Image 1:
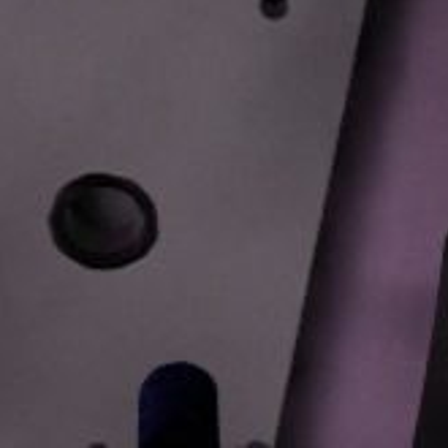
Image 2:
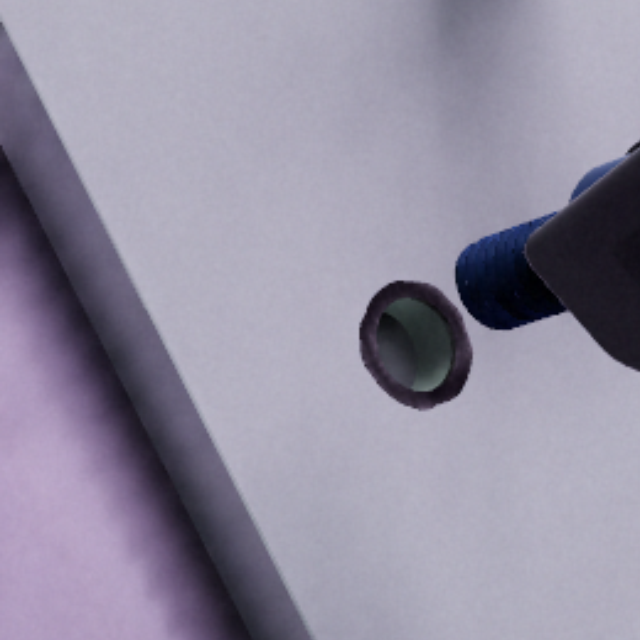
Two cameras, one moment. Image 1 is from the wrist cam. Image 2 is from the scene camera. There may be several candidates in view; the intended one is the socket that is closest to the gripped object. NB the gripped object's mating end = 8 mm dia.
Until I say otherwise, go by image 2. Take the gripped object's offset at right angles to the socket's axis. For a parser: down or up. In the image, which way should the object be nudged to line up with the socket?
down

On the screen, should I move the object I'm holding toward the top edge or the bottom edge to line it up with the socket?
bottom

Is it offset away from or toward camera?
Toward
